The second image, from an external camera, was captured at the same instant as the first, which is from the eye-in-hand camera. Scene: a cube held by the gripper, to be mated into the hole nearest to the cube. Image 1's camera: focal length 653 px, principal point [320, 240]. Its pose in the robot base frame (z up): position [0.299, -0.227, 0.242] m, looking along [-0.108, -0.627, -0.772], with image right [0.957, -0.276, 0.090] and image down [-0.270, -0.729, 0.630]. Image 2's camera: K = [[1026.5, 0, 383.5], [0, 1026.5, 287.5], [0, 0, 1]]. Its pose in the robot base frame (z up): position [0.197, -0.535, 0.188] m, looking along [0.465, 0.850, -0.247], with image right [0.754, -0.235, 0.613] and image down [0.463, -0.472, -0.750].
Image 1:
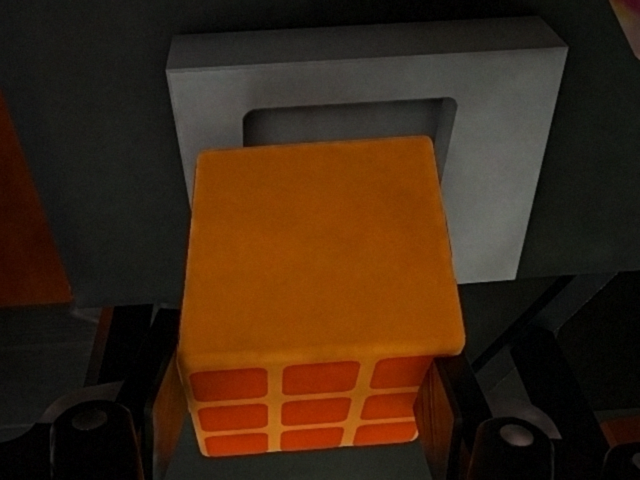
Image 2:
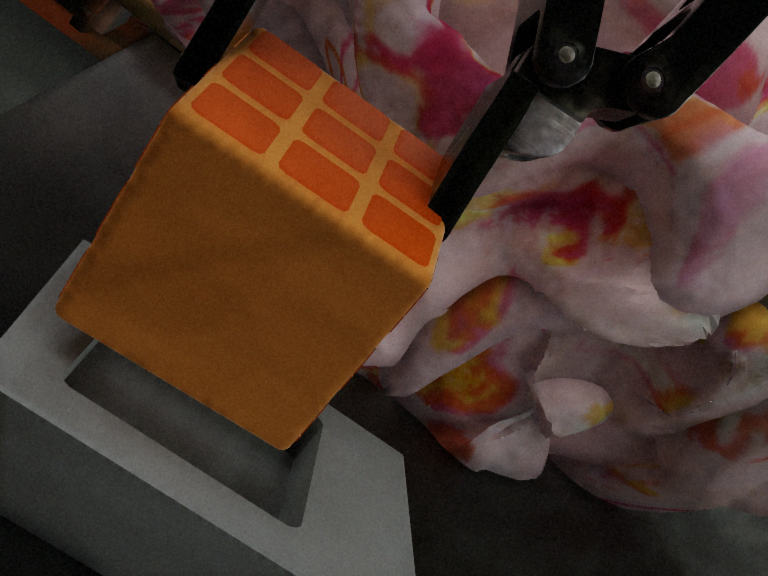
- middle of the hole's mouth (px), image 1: [342, 190]
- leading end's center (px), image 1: [309, 209]
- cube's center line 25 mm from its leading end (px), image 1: [315, 288]
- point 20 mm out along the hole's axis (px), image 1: [351, 232]
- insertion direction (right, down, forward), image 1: [-0.09, -0.63, 0.77]
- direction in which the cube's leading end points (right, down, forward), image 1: [-0.07, -0.81, 0.59]
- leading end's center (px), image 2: [210, 321]
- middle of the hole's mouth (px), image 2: [210, 403]
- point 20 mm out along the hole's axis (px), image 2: [261, 338]
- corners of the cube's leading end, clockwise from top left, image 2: [134, 195], [333, 324], [296, 465], [51, 318]
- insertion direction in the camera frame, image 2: [-0.61, 0.75, 0.25]
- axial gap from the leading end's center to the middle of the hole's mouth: 14.6 mm
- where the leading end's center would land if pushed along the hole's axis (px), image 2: [174, 368]
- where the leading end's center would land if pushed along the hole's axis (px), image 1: [305, 179]

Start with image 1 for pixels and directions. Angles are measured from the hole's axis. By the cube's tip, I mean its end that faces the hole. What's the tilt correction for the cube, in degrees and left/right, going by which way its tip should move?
3° left

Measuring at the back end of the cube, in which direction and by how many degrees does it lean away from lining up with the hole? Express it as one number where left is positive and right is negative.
+3°

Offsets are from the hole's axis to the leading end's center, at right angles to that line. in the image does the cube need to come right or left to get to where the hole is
right

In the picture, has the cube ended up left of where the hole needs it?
Yes

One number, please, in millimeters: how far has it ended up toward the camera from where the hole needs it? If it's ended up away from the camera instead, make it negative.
+6.0 mm

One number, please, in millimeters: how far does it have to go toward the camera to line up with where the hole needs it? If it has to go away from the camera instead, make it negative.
-6.0 mm

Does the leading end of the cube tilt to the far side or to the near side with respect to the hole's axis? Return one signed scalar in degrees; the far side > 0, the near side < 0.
-14

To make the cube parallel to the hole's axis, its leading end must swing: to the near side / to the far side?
far side
